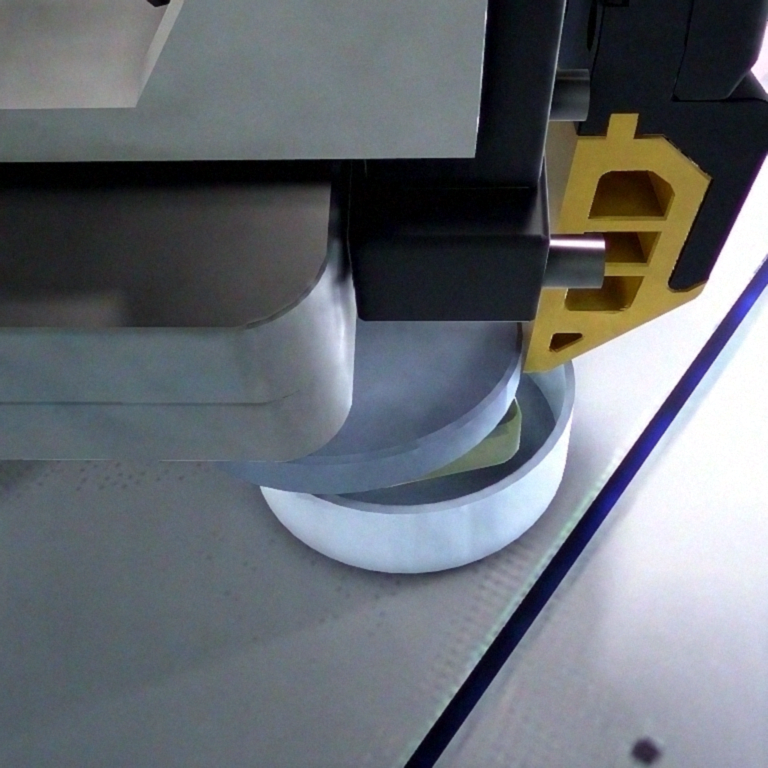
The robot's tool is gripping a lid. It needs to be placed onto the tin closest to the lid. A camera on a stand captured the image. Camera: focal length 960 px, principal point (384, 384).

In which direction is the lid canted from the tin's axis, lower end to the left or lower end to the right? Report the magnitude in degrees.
1° left
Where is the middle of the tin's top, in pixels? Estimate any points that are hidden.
(405, 375)
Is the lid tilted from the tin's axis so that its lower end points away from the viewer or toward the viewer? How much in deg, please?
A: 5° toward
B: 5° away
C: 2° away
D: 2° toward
A
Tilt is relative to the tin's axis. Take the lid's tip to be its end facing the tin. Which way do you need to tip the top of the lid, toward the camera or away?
toward
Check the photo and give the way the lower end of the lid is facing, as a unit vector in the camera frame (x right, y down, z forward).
[0.05, 0.74, 0.67]
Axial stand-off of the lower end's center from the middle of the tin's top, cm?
0.45 cm
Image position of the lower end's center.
(340, 358)
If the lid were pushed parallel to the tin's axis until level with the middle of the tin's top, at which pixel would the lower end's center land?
(342, 374)
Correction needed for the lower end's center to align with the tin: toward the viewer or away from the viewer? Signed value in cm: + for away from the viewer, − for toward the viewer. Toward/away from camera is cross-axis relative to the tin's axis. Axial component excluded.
-0.18
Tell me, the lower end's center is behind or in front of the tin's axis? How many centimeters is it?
0.18 cm behind
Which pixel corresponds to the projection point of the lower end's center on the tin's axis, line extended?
(404, 359)
